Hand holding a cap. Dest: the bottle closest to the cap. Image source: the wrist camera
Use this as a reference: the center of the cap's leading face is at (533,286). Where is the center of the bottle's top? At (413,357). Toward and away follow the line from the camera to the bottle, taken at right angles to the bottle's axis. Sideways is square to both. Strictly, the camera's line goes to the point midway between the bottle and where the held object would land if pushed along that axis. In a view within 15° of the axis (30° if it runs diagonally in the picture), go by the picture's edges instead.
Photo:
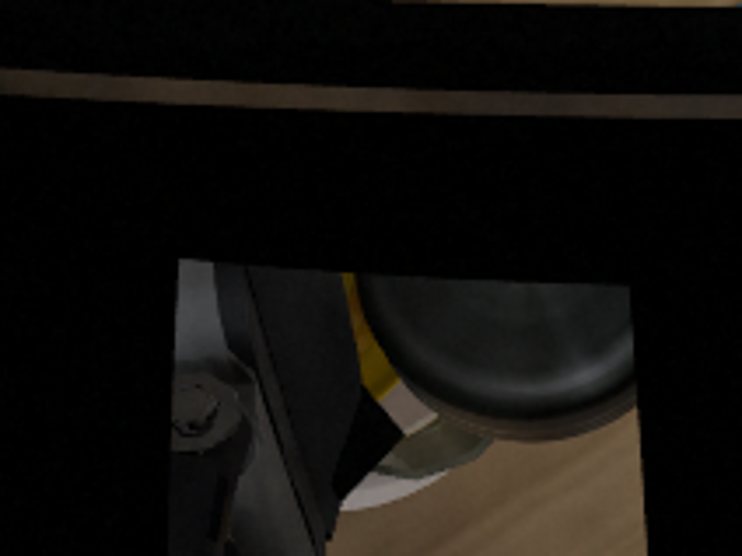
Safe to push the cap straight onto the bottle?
Not yet. Tilt the cap's rear end 12° down in the image and 32° away from the camera, pivoting on its leading end. Shift the cap 14.6 mm down in the image and 5.7 mm towards the camera. Then push it straight on.
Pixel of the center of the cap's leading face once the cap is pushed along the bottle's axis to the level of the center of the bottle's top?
(487,274)
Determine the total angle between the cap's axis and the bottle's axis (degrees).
34°
